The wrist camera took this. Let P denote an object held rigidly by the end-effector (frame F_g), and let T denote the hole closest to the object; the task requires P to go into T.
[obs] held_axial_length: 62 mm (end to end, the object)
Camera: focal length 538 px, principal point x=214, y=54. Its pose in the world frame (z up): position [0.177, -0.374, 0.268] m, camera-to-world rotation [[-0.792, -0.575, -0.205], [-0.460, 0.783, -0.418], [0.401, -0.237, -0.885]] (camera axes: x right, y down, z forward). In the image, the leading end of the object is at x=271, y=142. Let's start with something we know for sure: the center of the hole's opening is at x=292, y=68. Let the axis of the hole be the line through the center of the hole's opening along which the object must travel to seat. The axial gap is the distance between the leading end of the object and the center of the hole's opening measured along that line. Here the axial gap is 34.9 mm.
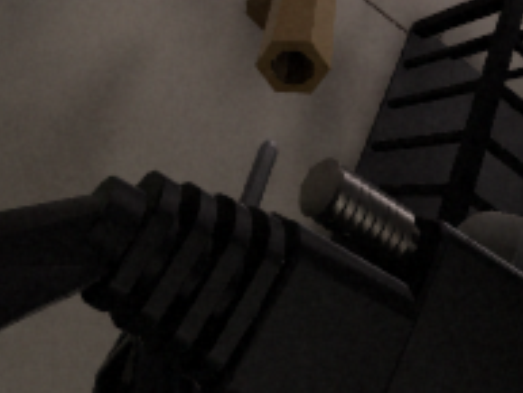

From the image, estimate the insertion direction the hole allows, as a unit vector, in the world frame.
[0.00, -0.88, -0.47]

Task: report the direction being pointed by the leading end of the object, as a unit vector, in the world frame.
[0.00, -0.98, -0.22]

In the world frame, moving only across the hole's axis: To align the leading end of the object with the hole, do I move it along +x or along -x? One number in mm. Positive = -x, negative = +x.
0.0

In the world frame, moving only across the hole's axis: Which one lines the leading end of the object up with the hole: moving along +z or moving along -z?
+z

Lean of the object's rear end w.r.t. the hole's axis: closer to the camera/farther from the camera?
Farther

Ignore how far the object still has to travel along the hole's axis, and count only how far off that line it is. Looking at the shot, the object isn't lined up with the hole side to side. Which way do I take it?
Right

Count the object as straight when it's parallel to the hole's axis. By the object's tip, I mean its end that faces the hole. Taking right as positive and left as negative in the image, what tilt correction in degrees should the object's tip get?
-8°

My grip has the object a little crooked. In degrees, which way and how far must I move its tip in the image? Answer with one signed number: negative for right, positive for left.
8°

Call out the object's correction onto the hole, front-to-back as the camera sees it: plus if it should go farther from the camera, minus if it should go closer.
-3.8 mm

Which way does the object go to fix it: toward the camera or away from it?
Toward the camera, 3.8 mm.
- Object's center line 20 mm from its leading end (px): x=251, y=198
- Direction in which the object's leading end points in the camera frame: [0.36, -0.71, 0.60]
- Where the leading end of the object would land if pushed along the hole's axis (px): x=284, y=75
